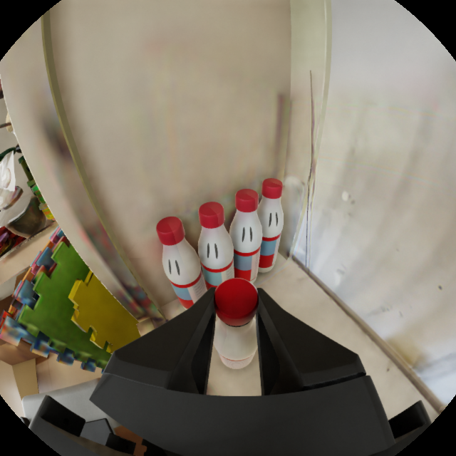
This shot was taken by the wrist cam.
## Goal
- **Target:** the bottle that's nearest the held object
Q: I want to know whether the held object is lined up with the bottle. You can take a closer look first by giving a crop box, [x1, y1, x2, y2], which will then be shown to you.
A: [180, 260, 280, 360]
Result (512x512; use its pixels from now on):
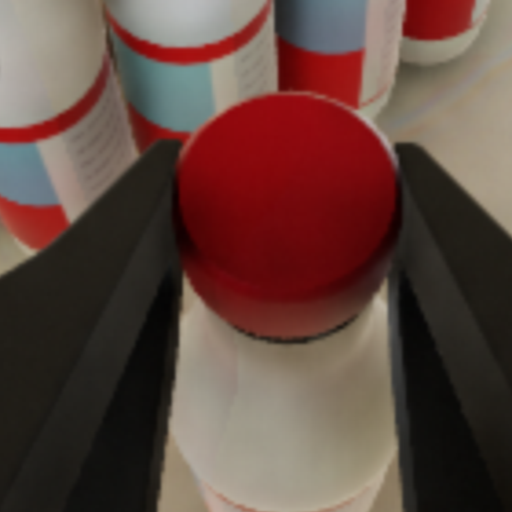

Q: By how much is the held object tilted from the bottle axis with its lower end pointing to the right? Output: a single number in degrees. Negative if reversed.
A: -1

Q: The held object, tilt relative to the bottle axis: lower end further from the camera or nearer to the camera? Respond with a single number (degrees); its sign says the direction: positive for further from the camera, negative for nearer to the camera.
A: 5

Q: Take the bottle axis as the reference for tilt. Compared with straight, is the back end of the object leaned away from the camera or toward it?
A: Toward the camera

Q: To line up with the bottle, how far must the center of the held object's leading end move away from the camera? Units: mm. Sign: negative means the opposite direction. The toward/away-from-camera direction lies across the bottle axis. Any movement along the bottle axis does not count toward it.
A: -2

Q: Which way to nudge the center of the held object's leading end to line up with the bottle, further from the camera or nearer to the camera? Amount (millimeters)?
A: Nearer, 2 mm

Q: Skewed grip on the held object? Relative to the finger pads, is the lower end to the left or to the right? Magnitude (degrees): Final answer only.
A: 0 degrees

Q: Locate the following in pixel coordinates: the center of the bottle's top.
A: (289, 260)

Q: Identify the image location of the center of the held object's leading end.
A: (286, 234)

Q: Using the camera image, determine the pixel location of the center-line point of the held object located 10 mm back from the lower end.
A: (287, 203)

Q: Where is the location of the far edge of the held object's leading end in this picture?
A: (286, 137)

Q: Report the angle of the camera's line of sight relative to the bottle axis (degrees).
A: 23 degrees

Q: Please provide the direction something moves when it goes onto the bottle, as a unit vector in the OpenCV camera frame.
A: [0.04, 0.74, 0.67]

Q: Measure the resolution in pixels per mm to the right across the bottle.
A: 8.7

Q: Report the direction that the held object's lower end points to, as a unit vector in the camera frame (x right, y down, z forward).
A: [0.03, 0.68, 0.73]

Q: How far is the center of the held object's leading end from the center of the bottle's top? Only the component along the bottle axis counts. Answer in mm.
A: 3 mm

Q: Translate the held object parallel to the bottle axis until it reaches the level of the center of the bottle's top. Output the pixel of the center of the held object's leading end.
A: (286, 244)
